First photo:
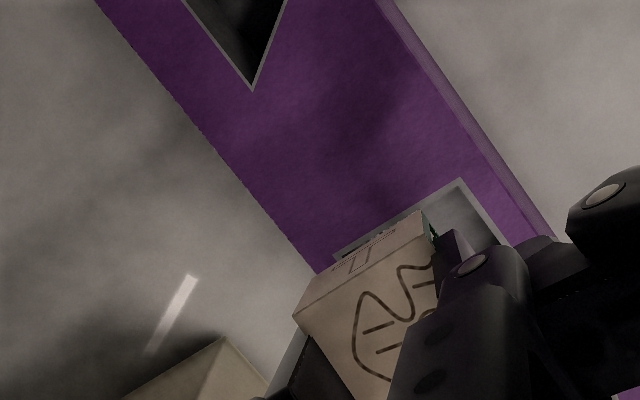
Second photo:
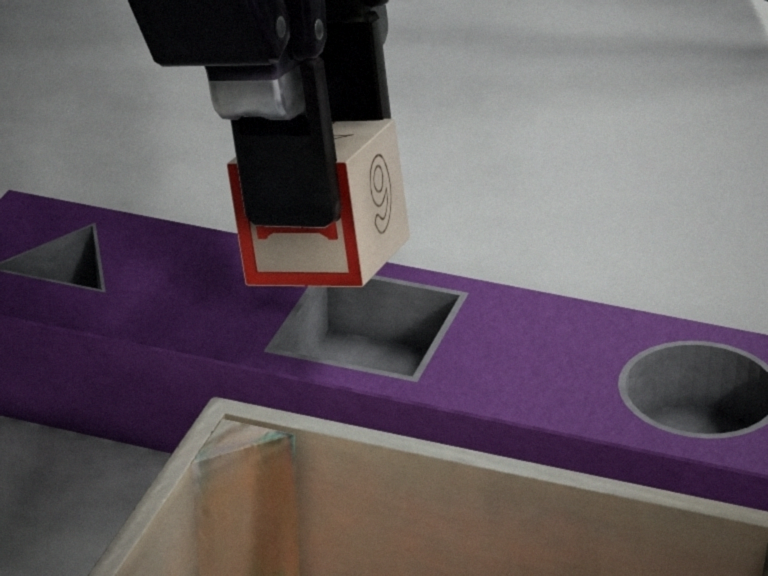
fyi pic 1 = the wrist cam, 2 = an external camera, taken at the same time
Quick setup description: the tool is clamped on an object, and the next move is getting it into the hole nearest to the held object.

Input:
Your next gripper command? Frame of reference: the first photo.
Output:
Swing the object's back end 14.4 deg farther from the camera, pivoting on its leading end. Move the object 8.3 mm right and 3.6 mm farther from the camera. Then push it straight in.
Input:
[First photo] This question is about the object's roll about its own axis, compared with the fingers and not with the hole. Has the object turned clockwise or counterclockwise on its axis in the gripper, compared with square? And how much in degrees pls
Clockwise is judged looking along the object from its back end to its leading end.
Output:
Clockwise, 0.7 deg
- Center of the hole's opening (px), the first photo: (436, 272)
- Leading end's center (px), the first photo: (400, 295)
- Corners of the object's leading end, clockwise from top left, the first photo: (312, 277), (421, 207), (492, 313), (381, 378)
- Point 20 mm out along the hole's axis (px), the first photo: (436, 315)
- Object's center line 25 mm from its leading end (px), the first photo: (398, 331)
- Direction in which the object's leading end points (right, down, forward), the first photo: [0.14, -0.15, 0.98]
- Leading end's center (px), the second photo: (329, 261)
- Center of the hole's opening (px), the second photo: (368, 321)
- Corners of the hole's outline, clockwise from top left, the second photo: (327, 269), (460, 295), (412, 377), (273, 348)
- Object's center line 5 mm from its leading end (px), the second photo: (326, 241)
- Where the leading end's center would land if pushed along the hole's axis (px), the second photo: (330, 325)
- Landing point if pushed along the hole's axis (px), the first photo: (403, 258)
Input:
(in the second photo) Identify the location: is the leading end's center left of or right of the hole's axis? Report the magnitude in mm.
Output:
Left, 8.9 mm
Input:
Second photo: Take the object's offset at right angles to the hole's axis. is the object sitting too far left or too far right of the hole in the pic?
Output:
too far left
